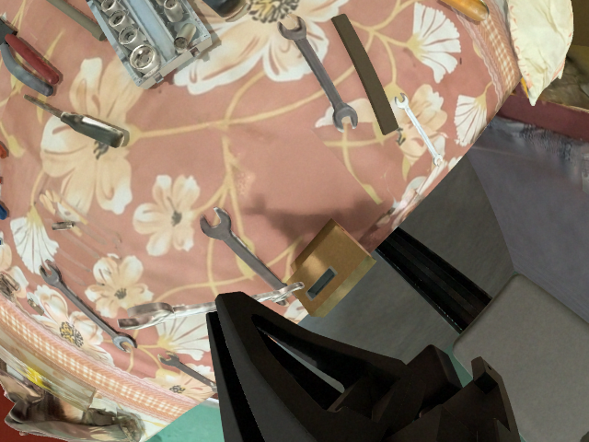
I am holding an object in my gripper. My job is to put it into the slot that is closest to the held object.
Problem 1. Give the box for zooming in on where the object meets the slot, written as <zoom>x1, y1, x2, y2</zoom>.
<zoom>240, 210, 370, 340</zoom>
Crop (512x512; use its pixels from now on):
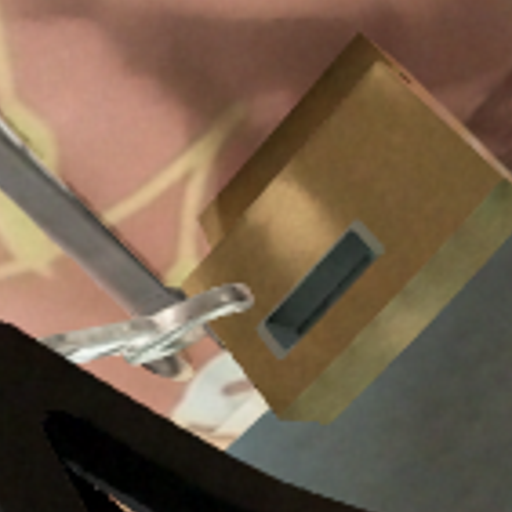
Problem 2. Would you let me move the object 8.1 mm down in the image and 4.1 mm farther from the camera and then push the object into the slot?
No. That move goes the wrong way. Tilt the object's tail end 13.6° up in the image and 6.3° farther from the camera, pivoting on its leading end. Twist it 15.8° counterclockwise, as seen from its tail end. Shift the object 8.1 mm up in the image and 4.1 mm farther from the camera. Then guide it straight in.
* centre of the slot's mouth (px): (318, 290)
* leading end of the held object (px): (222, 316)
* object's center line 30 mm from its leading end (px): (95, 343)
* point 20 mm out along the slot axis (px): (257, 272)
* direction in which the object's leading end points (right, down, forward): [0.53, 0.10, 0.84]
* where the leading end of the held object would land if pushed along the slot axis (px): (325, 340)
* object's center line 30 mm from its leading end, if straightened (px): (87, 283)
